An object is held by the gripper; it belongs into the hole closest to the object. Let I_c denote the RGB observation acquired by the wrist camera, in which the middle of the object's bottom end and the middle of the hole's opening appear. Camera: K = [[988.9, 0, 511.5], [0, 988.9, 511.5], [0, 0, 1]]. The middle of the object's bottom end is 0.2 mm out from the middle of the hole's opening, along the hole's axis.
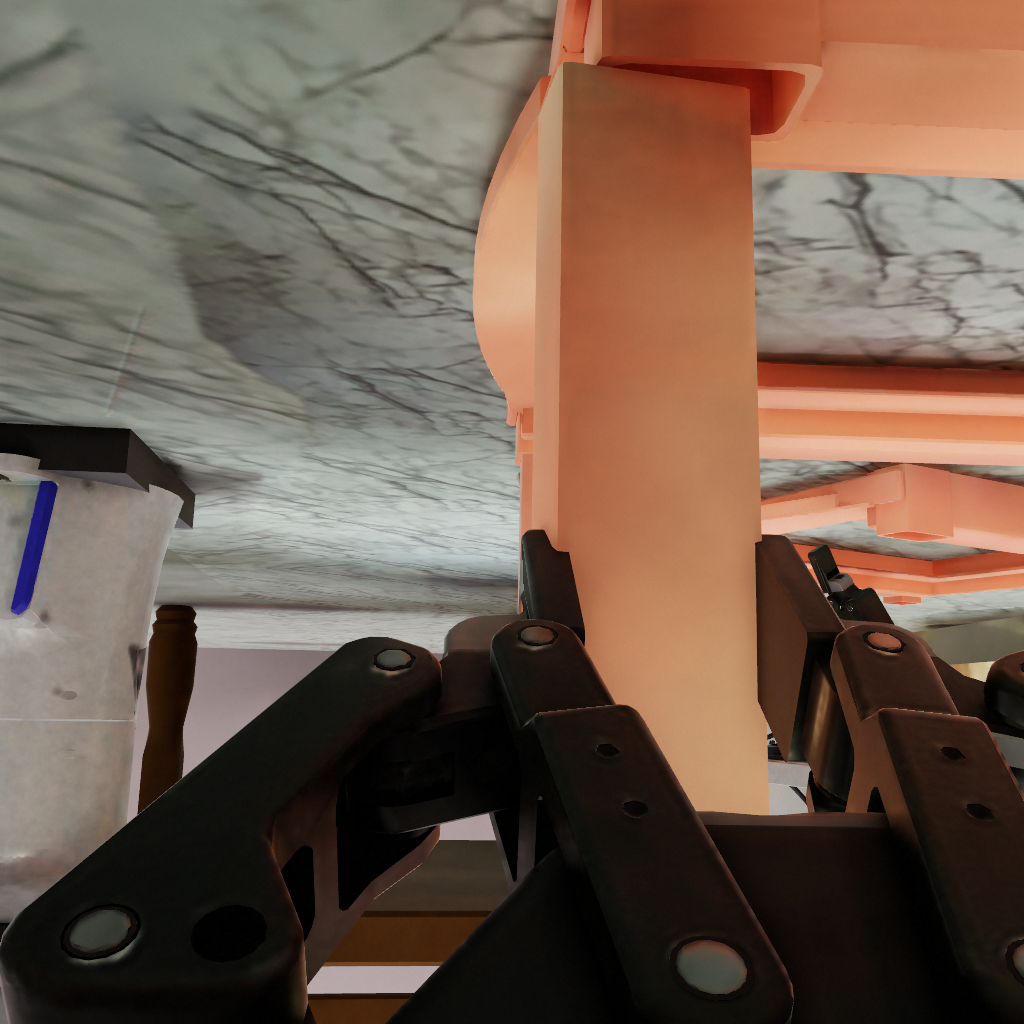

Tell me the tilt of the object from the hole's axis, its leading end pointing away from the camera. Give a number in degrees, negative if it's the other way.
-1
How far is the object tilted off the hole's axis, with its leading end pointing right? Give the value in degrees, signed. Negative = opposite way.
0
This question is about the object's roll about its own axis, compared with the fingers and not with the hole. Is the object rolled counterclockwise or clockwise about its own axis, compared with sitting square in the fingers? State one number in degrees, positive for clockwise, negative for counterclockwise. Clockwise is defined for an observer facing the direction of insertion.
9
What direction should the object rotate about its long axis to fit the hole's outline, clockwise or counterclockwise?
Counterclockwise
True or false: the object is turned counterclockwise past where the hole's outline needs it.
False
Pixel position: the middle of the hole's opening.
[697, 101]
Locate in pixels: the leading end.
[641, 106]
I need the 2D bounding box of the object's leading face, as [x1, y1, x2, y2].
[536, 60, 753, 146]
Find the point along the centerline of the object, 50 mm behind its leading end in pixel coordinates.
[642, 359]
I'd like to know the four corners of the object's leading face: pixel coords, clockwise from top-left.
[561, 60], [753, 88], [710, 146], [536, 123]
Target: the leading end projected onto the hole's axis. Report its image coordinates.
[697, 102]
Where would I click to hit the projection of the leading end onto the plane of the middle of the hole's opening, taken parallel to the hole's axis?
[641, 105]
